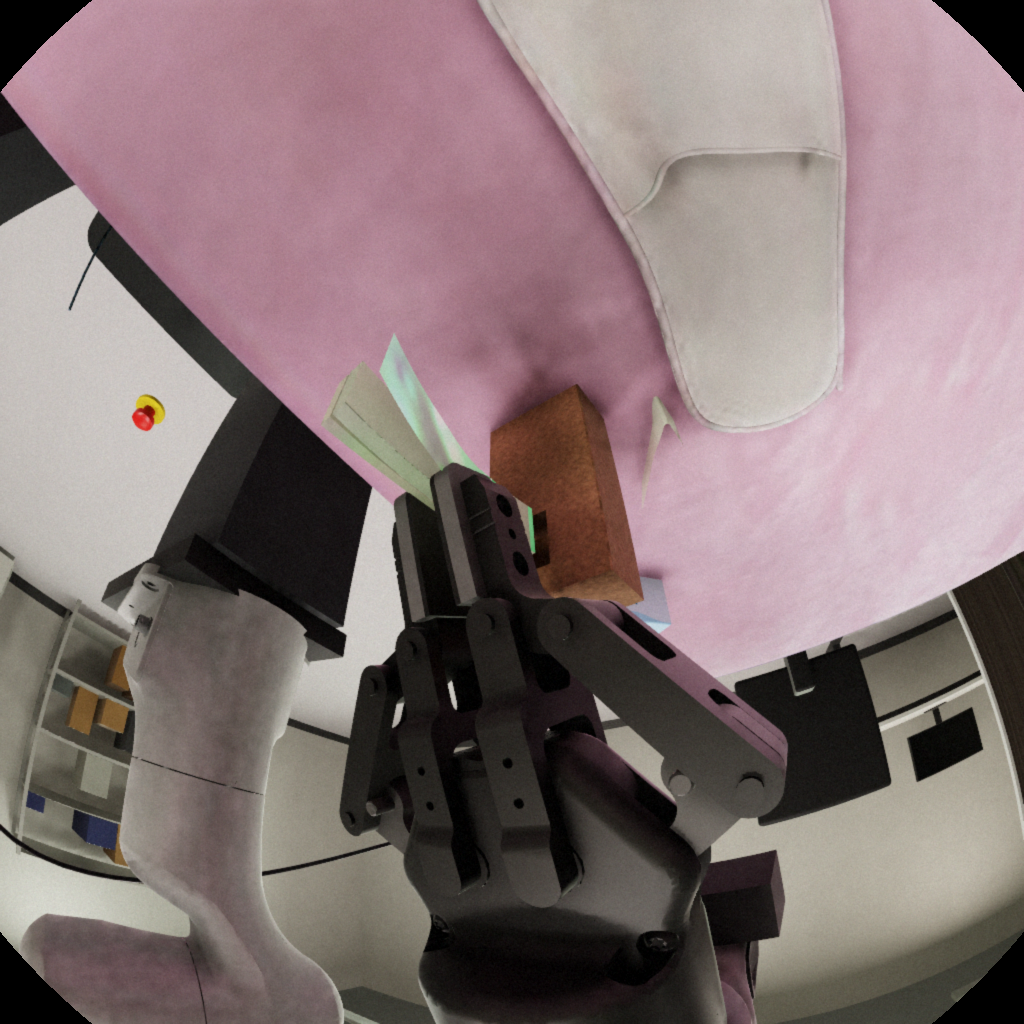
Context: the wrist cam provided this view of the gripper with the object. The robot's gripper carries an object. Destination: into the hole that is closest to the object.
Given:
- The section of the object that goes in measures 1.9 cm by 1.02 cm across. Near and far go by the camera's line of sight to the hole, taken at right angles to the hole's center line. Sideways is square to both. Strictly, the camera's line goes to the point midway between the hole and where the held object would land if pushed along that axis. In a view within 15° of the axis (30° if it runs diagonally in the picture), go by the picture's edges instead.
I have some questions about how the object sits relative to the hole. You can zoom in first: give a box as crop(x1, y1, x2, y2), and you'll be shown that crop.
crop(370, 400, 630, 660)
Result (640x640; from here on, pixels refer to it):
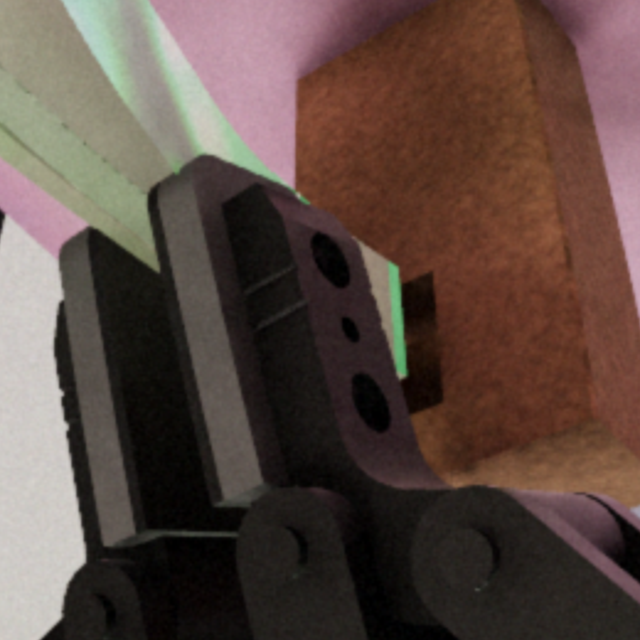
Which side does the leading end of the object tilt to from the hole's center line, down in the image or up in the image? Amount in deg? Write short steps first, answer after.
Leading end at (374, 333)
50 mm back along its center line: (110, 119)
If it were straight, that would be at (113, 121)
The difference has a component of 0.0 px down in the image
At about 8.97 px/mm, that's 0.0 / 8.97 = 0.0 mm
Its back end leans asin(0.0 / 50) = 0° that way
Final answer: 0°
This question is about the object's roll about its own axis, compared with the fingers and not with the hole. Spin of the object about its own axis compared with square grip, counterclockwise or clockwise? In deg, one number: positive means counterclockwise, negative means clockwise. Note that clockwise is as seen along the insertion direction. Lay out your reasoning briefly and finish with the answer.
Across its leading end, its midline runs from (346, 347) to (402, 319)
Square in the fingers, that would run from (346, 346) to (402, 320)
So it's rolled about 1° counterclockwise
Final answer: 1
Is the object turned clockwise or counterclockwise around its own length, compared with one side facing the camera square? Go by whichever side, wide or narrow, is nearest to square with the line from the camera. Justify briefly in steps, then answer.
Across its leading end, its midline runs from (346, 347) to (402, 319)
Square to the camera, that would run from (352, 360) to (396, 306)
So it's rolled about 36° clockwise
Final answer: clockwise
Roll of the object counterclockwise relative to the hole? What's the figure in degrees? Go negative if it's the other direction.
2
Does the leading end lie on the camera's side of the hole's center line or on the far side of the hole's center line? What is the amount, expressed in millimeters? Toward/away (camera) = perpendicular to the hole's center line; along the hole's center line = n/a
2.8 mm to the far side
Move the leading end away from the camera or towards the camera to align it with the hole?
towards
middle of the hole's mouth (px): (397, 351)
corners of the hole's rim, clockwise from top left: (356, 305), (432, 270), (443, 402), (360, 435)
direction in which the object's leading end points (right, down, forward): [0.60, 0.51, 0.62]
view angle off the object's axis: 49°
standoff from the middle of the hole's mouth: 2.8 mm
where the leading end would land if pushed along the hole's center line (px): (386, 343)
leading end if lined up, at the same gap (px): (385, 341)
